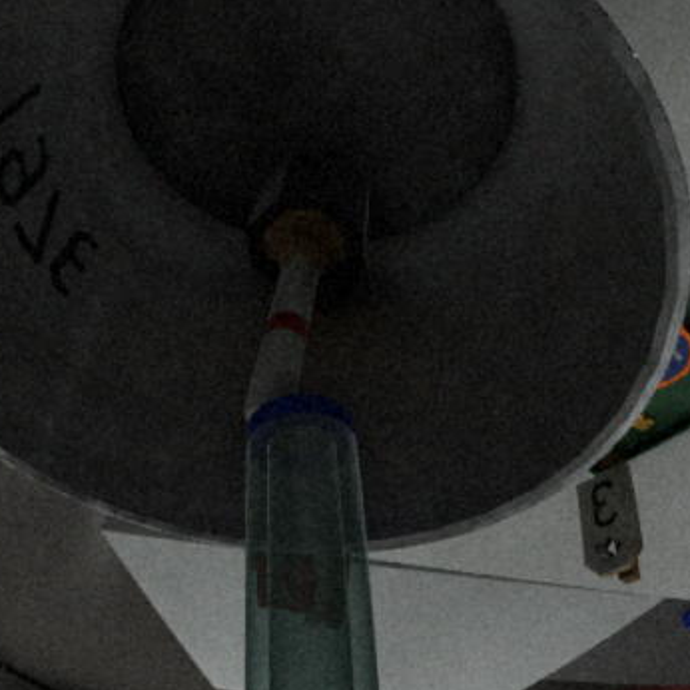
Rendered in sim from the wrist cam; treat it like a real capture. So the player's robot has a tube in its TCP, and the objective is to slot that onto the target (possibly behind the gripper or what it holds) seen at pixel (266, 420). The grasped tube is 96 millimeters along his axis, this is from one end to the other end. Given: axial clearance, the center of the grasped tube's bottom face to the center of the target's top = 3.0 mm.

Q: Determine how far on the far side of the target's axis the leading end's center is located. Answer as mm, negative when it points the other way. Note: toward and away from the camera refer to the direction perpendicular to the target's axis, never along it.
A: -3.2

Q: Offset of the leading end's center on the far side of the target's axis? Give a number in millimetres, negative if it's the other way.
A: -3.2

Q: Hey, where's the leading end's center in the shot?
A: x=300, y=428

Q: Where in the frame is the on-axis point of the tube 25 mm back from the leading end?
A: x=304, y=512

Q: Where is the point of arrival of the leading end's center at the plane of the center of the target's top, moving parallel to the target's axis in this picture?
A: x=302, y=419
